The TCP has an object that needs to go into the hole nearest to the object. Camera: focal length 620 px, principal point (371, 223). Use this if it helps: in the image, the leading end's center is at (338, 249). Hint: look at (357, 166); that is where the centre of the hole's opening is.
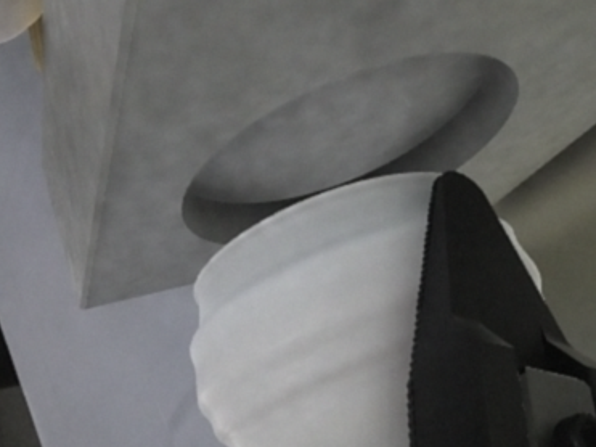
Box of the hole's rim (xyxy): [183, 52, 517, 245]
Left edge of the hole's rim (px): (194, 234)
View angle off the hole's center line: 68°
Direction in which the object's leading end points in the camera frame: [-0.36, -0.86, 0.36]
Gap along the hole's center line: 1.11 cm
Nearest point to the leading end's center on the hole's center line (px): (380, 221)
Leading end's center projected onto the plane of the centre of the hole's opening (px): (317, 197)
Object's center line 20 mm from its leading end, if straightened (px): (379, 350)
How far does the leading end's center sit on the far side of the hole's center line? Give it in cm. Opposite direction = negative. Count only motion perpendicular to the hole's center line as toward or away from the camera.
0.66
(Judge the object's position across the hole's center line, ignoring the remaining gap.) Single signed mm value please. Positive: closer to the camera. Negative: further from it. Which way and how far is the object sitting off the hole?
-6.6
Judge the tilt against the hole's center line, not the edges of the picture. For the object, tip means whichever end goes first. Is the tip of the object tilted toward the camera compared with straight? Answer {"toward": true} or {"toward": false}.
{"toward": false}
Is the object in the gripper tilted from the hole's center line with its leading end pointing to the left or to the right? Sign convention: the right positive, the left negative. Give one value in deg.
1
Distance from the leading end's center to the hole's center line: 1.12 cm
